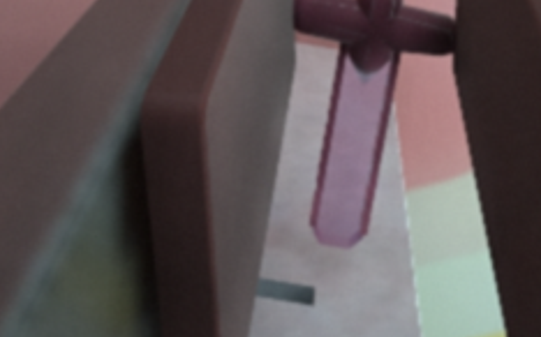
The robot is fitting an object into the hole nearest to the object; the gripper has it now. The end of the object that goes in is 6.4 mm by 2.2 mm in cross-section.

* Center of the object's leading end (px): [335, 241]
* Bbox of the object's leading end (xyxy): [309, 231, 360, 250]
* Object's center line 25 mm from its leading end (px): [373, 28]
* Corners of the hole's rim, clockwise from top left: [251, 276], [315, 287], [313, 305], [247, 294]
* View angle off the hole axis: 53°
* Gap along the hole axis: 4.5 mm
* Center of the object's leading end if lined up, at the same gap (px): [288, 253]

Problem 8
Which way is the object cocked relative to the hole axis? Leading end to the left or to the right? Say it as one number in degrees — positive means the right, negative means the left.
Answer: 1

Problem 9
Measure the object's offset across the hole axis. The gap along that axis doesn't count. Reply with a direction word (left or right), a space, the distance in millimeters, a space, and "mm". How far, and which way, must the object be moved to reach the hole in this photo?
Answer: left 4.7 mm

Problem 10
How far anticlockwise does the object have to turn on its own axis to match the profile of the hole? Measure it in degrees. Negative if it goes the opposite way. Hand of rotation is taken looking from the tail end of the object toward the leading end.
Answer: 0

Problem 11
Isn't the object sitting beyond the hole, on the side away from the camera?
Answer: Yes

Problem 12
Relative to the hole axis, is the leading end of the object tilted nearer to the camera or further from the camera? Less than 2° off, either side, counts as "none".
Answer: none
